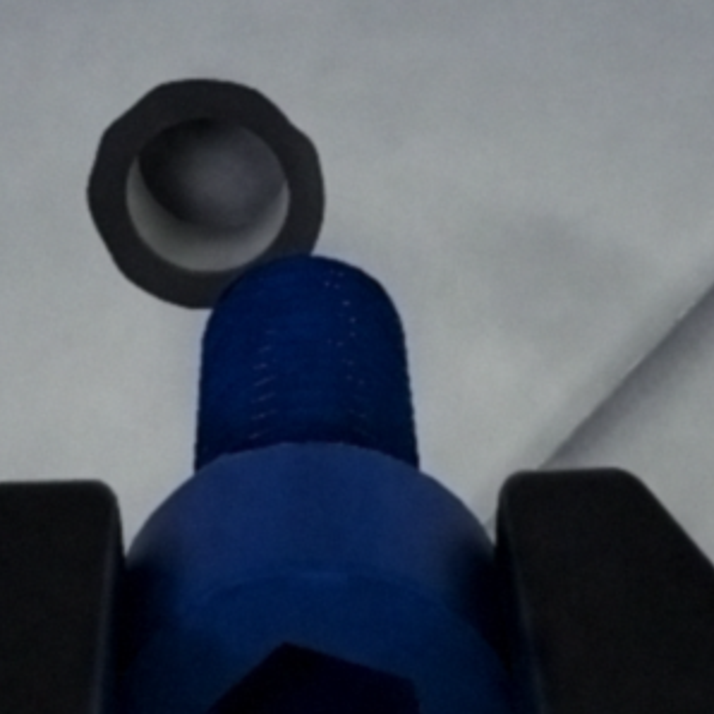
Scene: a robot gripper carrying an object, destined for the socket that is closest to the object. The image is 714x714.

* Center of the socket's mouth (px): (207, 198)
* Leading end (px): (303, 339)
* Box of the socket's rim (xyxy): [125, 118, 288, 276]
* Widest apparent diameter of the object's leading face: 201 px
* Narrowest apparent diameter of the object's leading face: 179 px
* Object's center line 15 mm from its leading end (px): (309, 526)
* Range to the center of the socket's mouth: 12.0 cm
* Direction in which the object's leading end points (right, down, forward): [-0.05, -0.48, 0.88]
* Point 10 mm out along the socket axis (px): (199, 250)
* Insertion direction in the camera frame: [-0.04, -0.36, 0.93]
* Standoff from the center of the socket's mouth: 29.5 mm
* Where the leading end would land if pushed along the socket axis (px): (302, 164)
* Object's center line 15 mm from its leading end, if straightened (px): (303, 477)
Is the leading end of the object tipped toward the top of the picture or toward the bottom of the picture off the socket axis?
Up
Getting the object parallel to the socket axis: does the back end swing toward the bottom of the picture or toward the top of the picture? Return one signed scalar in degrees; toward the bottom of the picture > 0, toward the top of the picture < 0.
-7
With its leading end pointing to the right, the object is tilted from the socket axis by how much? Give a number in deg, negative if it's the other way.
-1
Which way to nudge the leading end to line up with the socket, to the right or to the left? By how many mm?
5.2 mm left
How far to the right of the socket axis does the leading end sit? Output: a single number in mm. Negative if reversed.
5.2
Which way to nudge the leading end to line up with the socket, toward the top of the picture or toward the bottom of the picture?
Down
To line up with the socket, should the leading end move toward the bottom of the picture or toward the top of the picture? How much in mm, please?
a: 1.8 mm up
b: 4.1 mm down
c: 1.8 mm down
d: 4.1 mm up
c
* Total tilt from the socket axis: 7°
